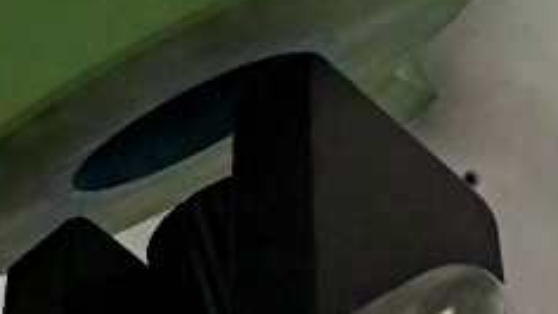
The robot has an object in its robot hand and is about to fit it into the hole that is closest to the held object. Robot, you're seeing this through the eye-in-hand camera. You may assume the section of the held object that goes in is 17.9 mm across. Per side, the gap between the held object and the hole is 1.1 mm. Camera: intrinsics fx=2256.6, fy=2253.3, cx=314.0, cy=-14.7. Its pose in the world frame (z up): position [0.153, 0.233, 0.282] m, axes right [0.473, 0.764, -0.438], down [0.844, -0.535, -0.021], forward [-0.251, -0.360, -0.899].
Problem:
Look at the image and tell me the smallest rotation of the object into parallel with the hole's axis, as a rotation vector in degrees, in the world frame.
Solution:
[0, 18, -2]
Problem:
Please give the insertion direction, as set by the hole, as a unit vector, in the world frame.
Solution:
[-1.00, 0.00, 0.00]
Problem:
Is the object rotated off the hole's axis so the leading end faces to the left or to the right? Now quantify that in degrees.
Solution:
right, 7 degrees
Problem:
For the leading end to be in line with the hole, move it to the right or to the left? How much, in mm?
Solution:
left, 0.2 mm
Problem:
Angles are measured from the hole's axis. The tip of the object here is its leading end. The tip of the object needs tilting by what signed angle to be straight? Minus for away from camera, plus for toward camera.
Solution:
+17°
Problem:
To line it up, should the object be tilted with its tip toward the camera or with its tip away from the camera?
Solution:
Tilt it 17° with its tip toward the camera.
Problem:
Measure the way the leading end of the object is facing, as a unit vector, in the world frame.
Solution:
[-0.95, -0.03, -0.32]
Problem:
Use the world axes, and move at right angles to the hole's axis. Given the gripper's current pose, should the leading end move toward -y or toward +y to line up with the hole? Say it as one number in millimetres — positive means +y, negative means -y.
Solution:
-0.1
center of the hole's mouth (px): [193, 123]
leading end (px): [247, 220]
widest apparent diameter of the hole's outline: 271 px
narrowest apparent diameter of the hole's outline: 61 px
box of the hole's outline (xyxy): [71, 52, 312, 191]
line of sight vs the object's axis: 63 degrees
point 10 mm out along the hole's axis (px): [255, 240]
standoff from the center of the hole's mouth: 8.4 mm
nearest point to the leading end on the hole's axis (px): [245, 221]
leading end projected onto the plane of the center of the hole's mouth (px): [195, 122]
